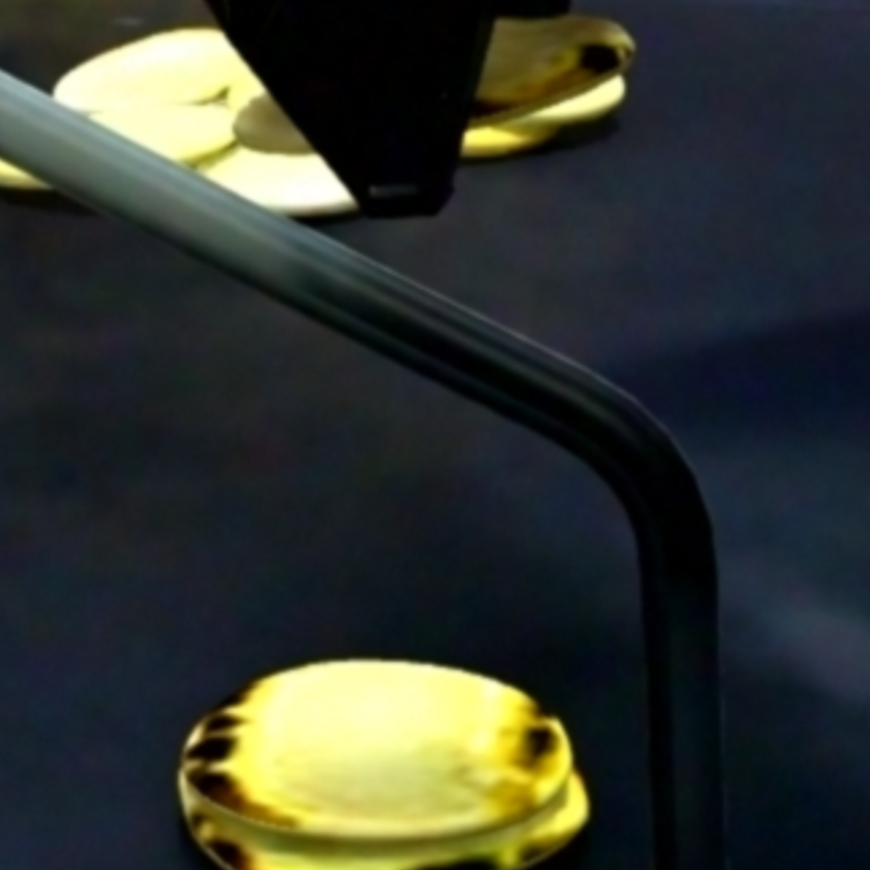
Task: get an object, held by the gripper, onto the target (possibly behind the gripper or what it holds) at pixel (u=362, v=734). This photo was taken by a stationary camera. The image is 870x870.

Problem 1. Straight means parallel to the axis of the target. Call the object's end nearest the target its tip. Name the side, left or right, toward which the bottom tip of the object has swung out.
right
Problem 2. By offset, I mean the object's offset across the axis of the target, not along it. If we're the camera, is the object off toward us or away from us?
away from us
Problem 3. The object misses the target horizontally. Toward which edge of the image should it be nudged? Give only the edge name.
left
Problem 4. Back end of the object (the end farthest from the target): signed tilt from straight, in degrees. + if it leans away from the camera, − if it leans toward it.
3°
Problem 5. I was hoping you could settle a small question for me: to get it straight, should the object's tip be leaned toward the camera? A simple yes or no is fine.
No
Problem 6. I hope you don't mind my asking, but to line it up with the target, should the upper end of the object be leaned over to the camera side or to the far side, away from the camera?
Camera side
